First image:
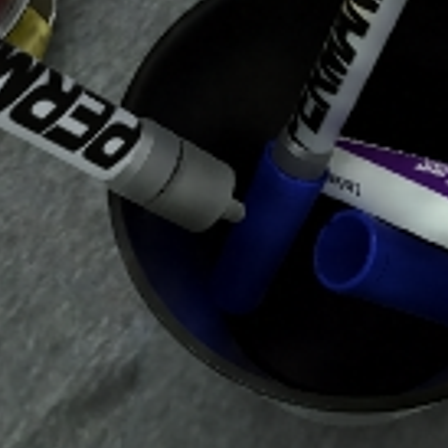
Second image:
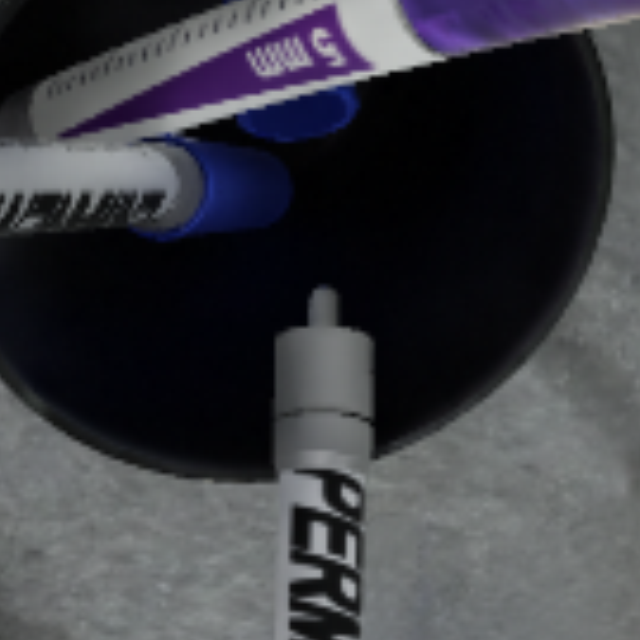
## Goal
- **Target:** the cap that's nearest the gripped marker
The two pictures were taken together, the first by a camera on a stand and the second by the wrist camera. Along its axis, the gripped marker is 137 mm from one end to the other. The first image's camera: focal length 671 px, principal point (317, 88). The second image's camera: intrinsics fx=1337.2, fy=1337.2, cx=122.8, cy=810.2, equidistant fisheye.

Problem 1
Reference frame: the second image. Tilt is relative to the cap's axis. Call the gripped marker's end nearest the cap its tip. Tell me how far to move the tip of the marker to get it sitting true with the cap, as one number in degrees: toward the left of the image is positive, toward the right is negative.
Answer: 7°
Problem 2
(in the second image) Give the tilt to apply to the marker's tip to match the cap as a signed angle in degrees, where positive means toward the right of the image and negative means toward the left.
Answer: -7°
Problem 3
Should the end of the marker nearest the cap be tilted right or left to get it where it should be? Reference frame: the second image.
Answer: left
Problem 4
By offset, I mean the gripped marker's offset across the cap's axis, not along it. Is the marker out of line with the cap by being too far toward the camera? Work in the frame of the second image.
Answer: No
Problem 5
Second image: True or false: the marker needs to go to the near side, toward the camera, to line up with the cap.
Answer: True
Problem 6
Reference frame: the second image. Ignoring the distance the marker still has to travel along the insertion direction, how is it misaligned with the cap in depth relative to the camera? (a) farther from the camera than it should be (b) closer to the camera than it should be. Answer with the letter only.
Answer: a
